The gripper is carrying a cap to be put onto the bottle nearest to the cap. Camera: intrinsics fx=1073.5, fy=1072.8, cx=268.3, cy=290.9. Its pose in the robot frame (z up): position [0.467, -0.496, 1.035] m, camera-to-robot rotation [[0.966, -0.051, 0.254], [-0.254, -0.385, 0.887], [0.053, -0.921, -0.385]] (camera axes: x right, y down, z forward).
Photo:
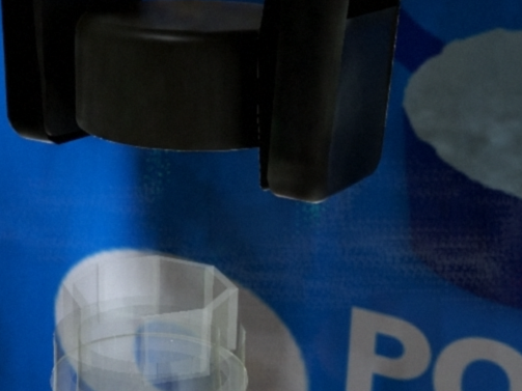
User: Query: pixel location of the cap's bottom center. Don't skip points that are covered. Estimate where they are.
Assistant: x=195, y=120

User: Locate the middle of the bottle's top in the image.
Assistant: x=150, y=284

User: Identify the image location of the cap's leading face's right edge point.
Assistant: x=313, y=122

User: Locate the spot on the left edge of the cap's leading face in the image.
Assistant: x=76, y=119

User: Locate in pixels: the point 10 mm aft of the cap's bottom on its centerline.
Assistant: x=196, y=41

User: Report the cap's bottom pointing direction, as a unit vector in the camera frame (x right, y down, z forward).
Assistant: [-0.03, 0.92, 0.38]

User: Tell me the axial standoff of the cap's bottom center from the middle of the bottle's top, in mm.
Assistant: 25.6 mm

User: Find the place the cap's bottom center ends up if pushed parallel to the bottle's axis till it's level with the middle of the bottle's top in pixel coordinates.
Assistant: x=190, y=305

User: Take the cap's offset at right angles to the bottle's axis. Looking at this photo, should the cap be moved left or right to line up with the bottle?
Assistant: It should be moved left.

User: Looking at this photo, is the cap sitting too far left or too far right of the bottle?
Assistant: It's sitting too far right.

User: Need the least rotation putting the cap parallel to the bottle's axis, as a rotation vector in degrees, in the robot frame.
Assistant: [0, 1, 0]

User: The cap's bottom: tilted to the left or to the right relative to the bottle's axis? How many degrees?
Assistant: right, 1°

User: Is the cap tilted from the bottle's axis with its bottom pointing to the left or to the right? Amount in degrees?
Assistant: right, 1°

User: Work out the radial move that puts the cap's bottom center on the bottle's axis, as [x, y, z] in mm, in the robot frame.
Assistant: [-4.3, 8.1, 0.0]

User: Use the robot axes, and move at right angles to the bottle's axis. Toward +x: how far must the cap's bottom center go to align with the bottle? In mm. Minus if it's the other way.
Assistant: -4.3

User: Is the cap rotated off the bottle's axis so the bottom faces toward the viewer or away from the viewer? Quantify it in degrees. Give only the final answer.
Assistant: 0°

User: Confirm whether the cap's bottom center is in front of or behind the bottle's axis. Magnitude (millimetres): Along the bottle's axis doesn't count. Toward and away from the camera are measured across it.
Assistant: in front, 7.2 mm

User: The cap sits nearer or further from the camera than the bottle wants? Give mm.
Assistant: Nearer, 7.2 mm.
